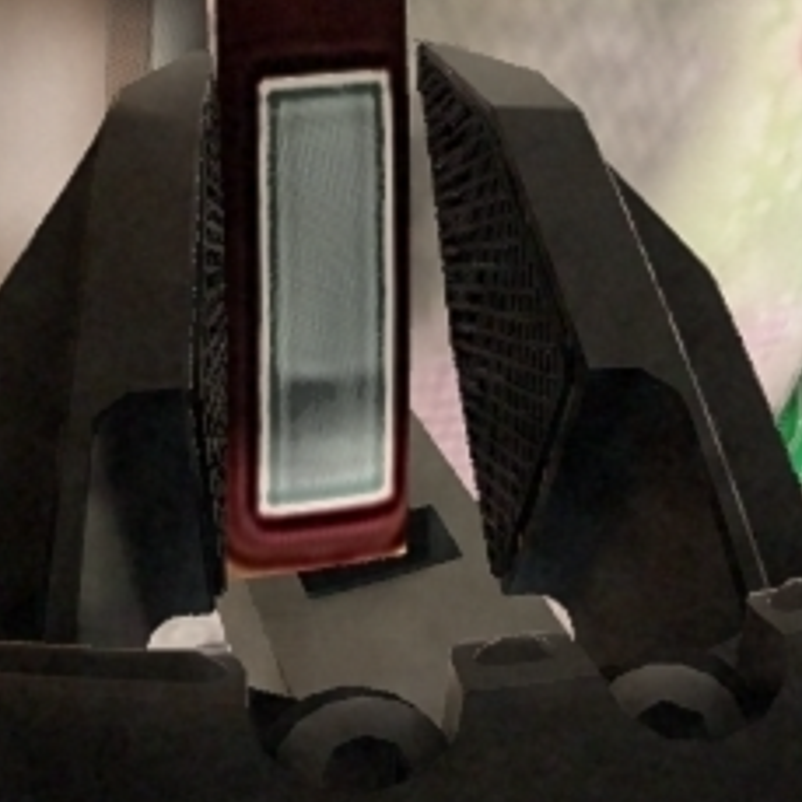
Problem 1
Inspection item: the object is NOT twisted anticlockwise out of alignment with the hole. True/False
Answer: True

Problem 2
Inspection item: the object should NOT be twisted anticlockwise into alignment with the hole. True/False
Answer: False

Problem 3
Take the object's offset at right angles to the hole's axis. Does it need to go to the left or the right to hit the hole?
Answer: right

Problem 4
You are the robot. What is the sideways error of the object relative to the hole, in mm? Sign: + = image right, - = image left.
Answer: -7.2 mm

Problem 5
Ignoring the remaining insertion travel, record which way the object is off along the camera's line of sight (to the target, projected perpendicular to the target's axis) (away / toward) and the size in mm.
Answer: Toward, 11.2 mm

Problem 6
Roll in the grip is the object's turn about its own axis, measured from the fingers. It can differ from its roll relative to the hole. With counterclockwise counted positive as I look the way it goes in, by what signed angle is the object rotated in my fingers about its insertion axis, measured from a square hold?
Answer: 7°

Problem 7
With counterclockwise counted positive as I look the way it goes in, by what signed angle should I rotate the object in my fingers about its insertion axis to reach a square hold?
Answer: -7°

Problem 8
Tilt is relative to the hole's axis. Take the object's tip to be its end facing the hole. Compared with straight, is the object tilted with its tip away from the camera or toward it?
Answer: It's tilted with its tip toward the camera.

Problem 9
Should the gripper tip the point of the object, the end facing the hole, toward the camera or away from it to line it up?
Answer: Away from it

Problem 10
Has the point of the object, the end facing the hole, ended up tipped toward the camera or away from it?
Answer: Toward the camera
